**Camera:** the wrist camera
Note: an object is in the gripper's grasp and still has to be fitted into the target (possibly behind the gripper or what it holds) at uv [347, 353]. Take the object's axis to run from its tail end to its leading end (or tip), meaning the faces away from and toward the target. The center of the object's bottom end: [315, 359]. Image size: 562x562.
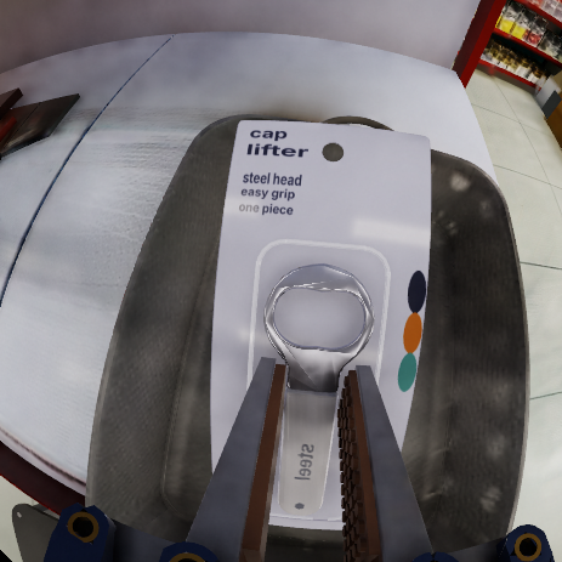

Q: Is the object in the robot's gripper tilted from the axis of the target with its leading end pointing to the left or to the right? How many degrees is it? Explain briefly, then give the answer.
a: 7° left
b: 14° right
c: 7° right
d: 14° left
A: Leading end at [315, 359]
10 mm back along its center line: [314, 368]
If it were straight, that would be at [318, 355]
The difference has a component of 4.0 px to the left
At about 3.38 px/mm, that's 4.0 / 3.38 = 1.2 mm
Its tail end leans asin(1.2 / 10) = 7° that way, so its leading end points to the right
=> c
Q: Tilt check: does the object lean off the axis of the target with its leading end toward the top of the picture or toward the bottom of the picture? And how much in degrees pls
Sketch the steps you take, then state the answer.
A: Leading end at [315, 359]
10 mm back along its center line: [314, 368]
If it were straight, that would be at [318, 355]
The difference has a component of 12.3 px toward the bottom of the picture
At about 3.31 px/mm, that's 12.3 / 3.31 = 3.7 mm
Its tail end leans asin(3.7 / 10) = 22° that way, so its leading end points toward the top of the picture
=> up, 22°
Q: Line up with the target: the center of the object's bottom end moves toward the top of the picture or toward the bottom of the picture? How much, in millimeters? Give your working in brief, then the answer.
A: Leading end at [315, 359], target at [347, 353]
Gap along the axis ≈ 41.8 mm
Pushed straight in, it lands at [304, 367]
Its miss has a component of 13.5 px toward the bottom of the picture
Scale that way ≈ 2.08 px/mm
Offset = 13.5 / 2.08 = 6.5 mm
=> up, 6.5 mm
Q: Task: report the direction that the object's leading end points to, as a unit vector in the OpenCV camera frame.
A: [0.03, 0.08, 1.00]
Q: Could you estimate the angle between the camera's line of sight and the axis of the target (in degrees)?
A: 14°
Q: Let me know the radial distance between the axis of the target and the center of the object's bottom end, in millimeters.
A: 21.4 mm
